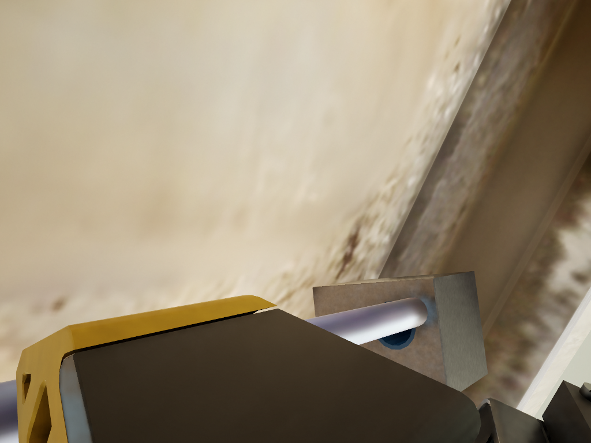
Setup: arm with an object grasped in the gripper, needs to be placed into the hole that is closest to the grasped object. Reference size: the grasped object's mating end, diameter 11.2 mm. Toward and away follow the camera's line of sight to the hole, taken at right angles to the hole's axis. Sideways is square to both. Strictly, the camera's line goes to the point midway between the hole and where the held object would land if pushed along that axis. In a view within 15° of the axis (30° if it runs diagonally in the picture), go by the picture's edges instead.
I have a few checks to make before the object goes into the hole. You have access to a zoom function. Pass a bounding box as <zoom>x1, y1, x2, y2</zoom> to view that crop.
<zoom>330, 220, 480, 370</zoom>
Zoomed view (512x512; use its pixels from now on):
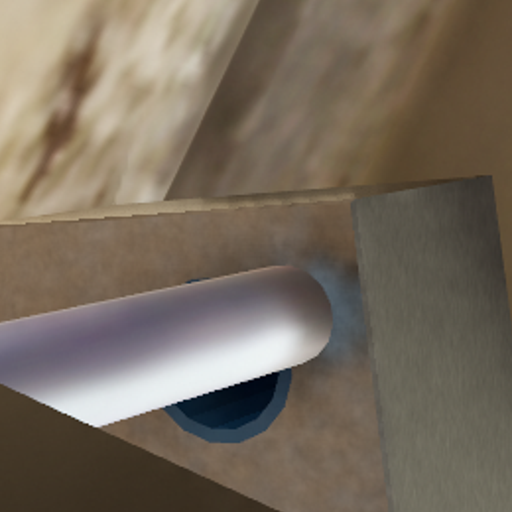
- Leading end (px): (286, 314)
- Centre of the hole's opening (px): (215, 360)
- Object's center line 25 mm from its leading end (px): (179, 342)
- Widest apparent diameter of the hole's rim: 142 px
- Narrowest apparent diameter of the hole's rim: 119 px
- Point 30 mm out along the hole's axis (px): (83, 400)
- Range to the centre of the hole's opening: 21.9 cm
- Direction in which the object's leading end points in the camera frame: [0.63, 0.02, 0.78]
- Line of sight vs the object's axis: 27.0 degrees
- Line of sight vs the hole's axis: 29.2 degrees
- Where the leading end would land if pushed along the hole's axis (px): (298, 311)
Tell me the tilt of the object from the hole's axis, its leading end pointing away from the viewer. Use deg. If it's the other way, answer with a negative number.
-0.3
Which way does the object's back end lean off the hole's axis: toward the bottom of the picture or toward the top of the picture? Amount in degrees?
0.5 degrees up
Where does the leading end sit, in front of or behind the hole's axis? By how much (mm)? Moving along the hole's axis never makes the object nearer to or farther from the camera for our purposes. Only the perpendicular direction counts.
12.6 mm in front
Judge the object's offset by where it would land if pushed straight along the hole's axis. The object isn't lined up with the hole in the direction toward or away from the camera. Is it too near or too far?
Too near
